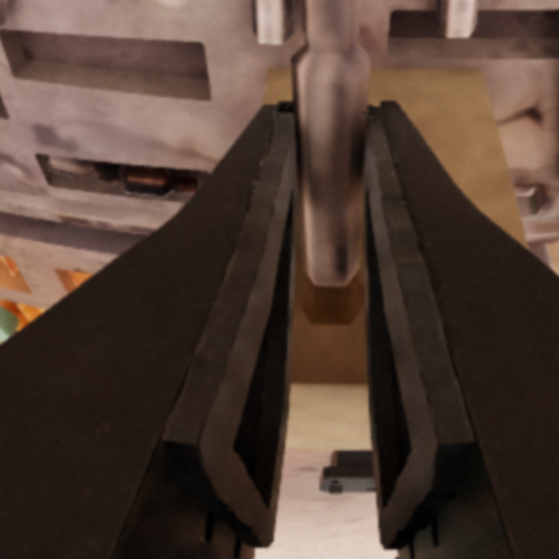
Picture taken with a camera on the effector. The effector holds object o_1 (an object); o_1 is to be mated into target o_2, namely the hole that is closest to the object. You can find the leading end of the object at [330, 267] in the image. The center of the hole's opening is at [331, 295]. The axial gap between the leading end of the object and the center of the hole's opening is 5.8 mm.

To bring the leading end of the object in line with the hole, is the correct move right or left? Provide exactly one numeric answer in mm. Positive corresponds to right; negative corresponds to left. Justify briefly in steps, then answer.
Leading end at [330, 267], hole at [331, 295]
Gap along the axis ≈ 5.8 mm
Pushed straight in, it lands at [330, 281]
Its miss has a component of 0.6 px left
Scale that way ≈ 4.89 px/mm
Offset = 0.6 / 4.89 = 0.1 mm
Answer: 0.1

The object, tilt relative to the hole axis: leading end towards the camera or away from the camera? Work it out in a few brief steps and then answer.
If it were straight, the object would be seen about 31° from end-on
It's seen about 33° from end-on
Its tail end leans 33 - 31 = 2° away from the camera, so its leading end points towards the camera
Answer: towards

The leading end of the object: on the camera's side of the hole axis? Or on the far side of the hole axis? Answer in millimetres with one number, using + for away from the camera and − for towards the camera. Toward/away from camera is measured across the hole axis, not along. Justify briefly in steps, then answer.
Leading end at [330, 267], hole at [331, 295]
Gap along the axis ≈ 5.8 mm
Pushed straight in, it lands at [330, 281]
Its miss has a component of 13.9 px away from the camera
Scale that way ≈ 4.08 px/mm
Offset = 13.9 / 4.08 = 3.4 mm
Answer: 3.4
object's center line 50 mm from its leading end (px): [330, 80]
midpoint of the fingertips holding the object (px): [330, 132]
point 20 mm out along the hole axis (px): [331, 244]
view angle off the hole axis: 28°
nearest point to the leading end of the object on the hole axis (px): [331, 282]
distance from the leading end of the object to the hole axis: 3.4 mm
